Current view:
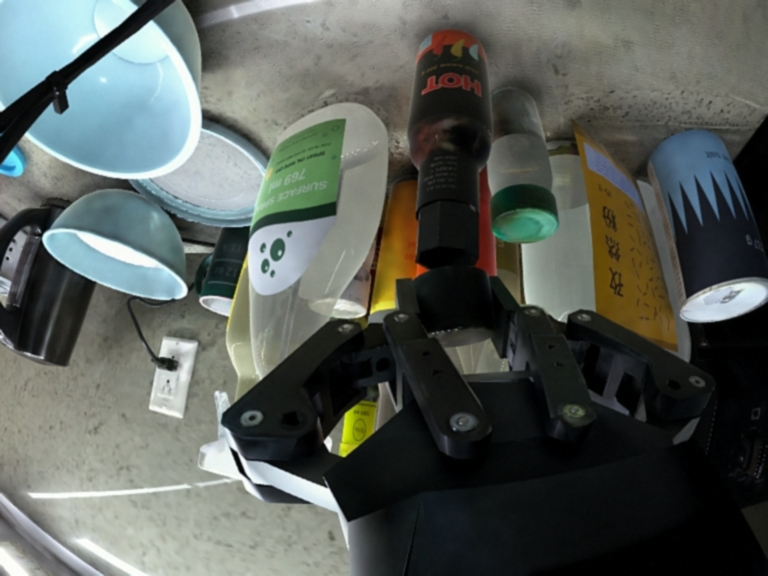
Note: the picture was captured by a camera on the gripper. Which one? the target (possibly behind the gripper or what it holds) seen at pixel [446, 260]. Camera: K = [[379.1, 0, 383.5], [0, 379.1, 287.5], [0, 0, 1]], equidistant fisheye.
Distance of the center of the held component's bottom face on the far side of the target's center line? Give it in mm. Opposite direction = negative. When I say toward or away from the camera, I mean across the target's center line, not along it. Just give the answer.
1.5
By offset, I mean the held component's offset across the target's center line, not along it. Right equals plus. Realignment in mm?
-1.8 mm
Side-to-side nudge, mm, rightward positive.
-1.8 mm
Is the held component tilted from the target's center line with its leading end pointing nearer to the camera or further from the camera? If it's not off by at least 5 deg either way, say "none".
none
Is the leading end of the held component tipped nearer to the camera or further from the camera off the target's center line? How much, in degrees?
nearer, 1 deg
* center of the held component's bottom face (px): (449, 281)
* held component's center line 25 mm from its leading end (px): (456, 338)
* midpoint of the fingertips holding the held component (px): (446, 295)
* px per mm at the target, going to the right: 2.3
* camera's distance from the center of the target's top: 16.7 cm
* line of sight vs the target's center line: 64 deg
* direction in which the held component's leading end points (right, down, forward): [-0.05, -0.93, 0.36]
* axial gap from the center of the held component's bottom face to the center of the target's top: 9.6 mm
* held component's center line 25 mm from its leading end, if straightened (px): (447, 338)
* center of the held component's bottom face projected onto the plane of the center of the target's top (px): (450, 261)
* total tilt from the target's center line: 9 deg
